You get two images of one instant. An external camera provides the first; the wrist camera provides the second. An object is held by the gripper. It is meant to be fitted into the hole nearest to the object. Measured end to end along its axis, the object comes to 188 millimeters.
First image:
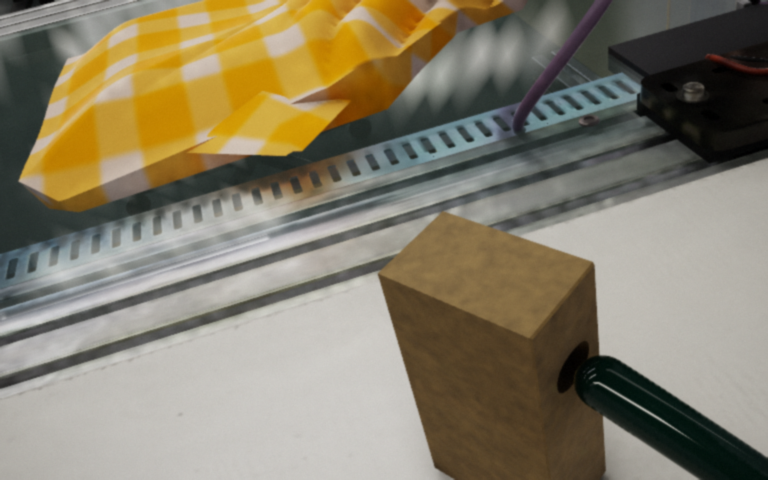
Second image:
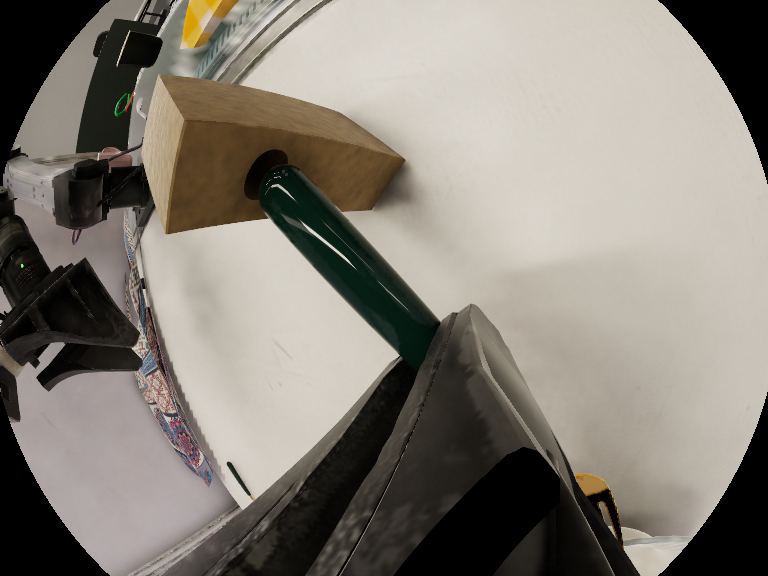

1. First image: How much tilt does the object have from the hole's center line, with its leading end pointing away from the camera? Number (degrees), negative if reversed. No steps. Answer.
-4
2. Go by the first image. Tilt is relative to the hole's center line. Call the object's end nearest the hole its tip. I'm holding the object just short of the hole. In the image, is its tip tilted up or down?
Up
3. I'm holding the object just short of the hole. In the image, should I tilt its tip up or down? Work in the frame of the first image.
Down
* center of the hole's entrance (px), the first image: (573, 367)
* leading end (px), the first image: (580, 367)
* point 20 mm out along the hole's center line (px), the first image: (648, 399)
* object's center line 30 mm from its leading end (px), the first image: (689, 439)
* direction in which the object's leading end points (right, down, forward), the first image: [-0.70, -0.47, 0.54]
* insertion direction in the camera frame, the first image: [-0.74, -0.29, 0.60]
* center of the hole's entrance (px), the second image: (266, 175)
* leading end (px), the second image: (269, 176)
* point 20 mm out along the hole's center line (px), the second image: (307, 222)
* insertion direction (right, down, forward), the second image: [-0.67, -0.72, 0.20]
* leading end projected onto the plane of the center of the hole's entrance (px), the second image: (266, 173)
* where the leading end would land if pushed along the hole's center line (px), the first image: (574, 364)
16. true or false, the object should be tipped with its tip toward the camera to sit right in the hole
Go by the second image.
false
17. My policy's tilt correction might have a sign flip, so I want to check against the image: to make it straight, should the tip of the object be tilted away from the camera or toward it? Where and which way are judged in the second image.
The tip should be tilted away from the camera.
